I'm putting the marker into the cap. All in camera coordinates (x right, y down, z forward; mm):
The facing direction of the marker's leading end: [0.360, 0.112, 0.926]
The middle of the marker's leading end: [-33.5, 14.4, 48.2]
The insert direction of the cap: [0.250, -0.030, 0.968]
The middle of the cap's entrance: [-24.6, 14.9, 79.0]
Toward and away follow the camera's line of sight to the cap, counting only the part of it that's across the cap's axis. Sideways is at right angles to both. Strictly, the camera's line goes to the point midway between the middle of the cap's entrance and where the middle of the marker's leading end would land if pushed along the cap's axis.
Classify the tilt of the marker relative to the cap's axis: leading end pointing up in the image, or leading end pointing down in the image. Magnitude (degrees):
down, 10°
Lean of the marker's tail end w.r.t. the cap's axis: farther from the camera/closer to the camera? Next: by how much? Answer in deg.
farther, 4°
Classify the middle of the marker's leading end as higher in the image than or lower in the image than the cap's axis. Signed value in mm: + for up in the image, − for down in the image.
1.6
